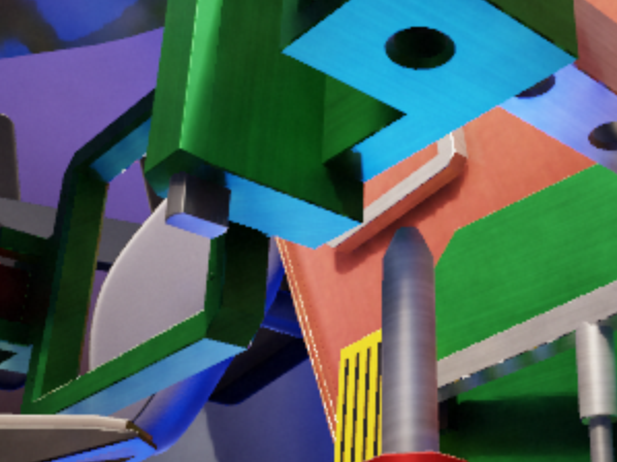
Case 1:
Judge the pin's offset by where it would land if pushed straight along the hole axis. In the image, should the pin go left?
No
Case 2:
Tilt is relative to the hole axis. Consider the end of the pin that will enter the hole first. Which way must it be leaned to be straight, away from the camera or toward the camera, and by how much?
Toward the camera, 5°
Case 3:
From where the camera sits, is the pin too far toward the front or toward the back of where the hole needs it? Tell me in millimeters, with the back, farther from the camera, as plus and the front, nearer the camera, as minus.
+7.7 mm
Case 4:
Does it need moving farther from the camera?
No.
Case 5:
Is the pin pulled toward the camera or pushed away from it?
pushed
